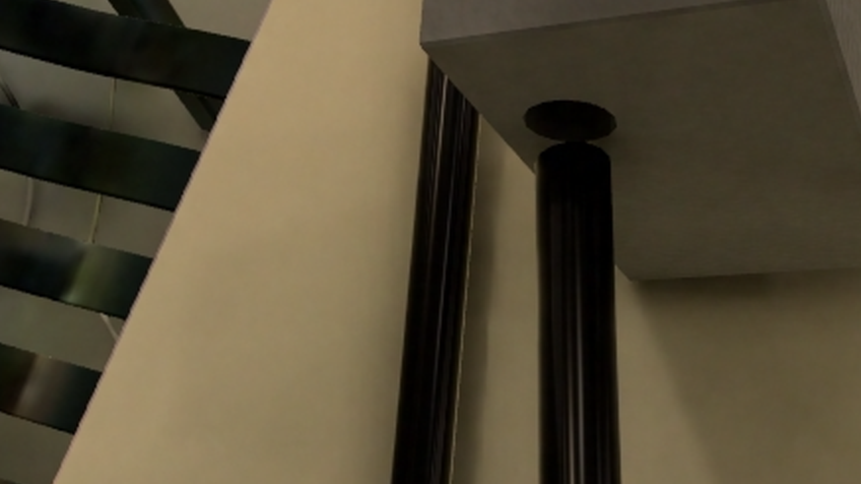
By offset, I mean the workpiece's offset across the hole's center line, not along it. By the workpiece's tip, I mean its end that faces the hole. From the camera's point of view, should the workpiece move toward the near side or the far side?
Toward the near side.
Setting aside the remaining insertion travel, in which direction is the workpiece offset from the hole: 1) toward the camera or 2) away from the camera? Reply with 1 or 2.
2
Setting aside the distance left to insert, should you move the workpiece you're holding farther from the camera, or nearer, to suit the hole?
Nearer
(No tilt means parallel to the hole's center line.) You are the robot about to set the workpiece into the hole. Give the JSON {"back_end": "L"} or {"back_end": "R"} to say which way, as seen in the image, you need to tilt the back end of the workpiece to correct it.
{"back_end": "L"}
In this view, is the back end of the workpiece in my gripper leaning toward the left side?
No
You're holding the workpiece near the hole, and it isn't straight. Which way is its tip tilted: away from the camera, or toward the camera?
away
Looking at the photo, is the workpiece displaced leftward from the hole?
No
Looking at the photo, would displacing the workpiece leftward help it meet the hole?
Yes
